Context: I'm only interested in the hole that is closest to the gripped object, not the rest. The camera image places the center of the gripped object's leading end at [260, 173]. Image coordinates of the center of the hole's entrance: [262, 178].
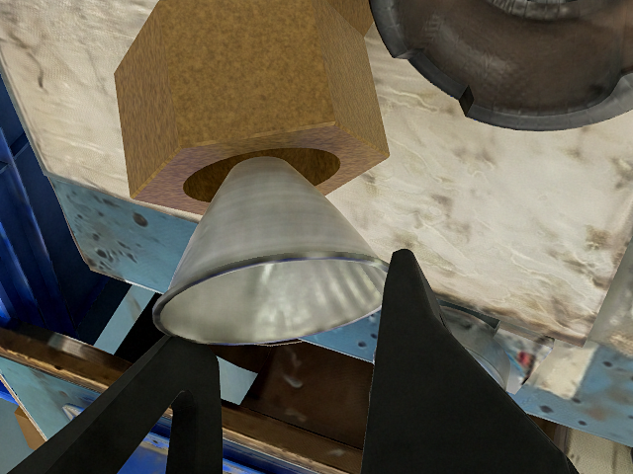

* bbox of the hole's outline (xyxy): [182, 147, 340, 203]
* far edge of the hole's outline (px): [266, 200]
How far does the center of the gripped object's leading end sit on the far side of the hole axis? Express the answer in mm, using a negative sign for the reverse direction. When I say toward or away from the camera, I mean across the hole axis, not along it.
-10.8
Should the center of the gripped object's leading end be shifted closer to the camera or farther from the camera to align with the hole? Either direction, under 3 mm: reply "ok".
farther
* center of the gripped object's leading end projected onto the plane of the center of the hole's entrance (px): [258, 163]
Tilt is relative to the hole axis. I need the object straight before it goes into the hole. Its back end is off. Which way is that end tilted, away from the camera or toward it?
Toward the camera.
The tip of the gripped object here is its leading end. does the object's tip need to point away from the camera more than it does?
no
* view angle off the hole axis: 72°
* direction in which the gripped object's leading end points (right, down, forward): [-0.16, -0.90, 0.41]
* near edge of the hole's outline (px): [258, 150]
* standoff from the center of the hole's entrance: 2.3 mm
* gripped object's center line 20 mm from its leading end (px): [272, 256]
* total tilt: 12°
